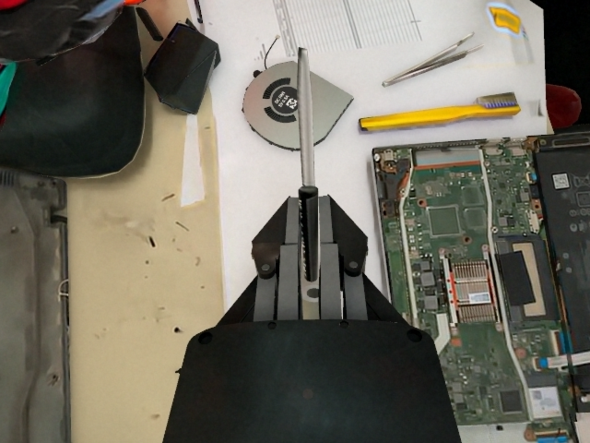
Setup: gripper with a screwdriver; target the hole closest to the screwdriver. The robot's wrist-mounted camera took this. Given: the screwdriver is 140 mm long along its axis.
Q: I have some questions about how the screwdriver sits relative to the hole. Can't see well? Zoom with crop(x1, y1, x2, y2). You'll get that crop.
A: crop(250, 220, 360, 330)
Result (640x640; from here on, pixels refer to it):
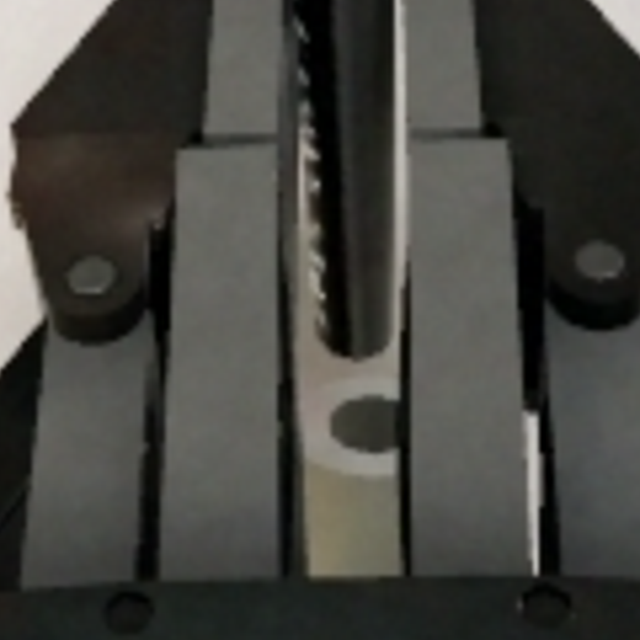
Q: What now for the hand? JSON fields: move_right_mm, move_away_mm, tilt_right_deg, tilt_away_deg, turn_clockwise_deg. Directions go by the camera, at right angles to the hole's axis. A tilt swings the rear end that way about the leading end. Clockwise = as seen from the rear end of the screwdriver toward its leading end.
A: {"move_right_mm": 1.7, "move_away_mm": 0.4, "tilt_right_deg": 0, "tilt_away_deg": 18, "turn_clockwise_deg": 0}
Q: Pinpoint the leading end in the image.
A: (354, 324)
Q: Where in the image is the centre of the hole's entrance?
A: (372, 424)
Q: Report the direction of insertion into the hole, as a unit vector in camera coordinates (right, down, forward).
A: [0.05, 0.92, 0.39]
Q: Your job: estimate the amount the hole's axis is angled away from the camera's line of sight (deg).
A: 55°
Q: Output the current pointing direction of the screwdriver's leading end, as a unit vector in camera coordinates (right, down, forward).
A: [0.06, 0.75, 0.66]
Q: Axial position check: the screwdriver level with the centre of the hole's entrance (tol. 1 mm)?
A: No
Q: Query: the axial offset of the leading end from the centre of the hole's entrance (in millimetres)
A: 14.1 mm
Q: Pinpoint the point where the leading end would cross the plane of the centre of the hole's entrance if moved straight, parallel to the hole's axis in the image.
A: (358, 426)
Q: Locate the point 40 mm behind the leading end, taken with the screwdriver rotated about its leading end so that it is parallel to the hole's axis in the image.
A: (341, 3)
